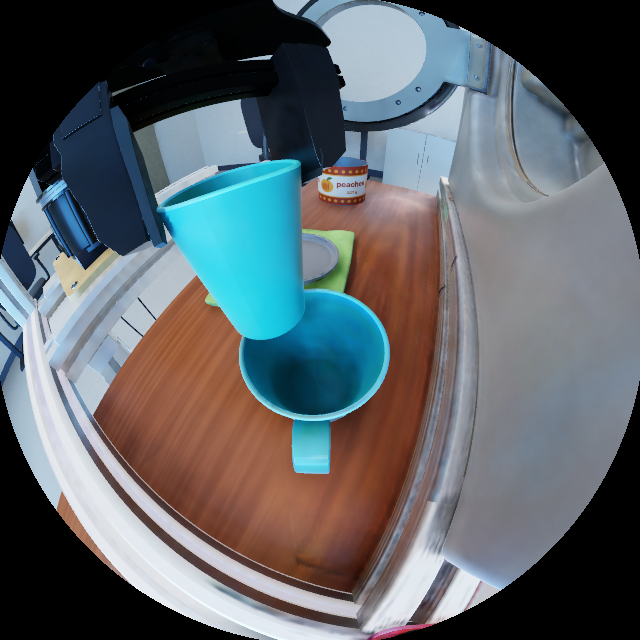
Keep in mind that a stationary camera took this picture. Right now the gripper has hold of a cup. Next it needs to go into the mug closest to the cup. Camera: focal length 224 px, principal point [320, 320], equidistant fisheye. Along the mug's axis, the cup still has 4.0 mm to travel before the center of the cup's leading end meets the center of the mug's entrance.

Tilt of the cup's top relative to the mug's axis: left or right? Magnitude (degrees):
left, 3°

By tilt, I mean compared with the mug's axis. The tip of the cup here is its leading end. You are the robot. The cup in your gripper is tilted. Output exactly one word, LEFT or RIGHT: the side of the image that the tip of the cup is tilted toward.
RIGHT

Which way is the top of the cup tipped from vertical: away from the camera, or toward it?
away

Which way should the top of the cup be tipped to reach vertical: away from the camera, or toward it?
toward

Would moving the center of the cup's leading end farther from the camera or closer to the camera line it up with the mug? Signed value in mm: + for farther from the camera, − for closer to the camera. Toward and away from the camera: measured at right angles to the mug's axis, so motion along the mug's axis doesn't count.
-16.3

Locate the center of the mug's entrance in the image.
[313, 342]

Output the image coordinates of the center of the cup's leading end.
[268, 311]

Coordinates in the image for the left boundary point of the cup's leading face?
[234, 320]

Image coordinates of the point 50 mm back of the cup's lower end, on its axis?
[228, 187]

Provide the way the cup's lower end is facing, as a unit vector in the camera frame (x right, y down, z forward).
[0.10, 0.67, 0.73]

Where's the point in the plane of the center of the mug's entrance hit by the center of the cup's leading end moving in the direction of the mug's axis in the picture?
[270, 317]

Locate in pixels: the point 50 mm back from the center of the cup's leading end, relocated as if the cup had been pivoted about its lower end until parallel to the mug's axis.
[236, 189]
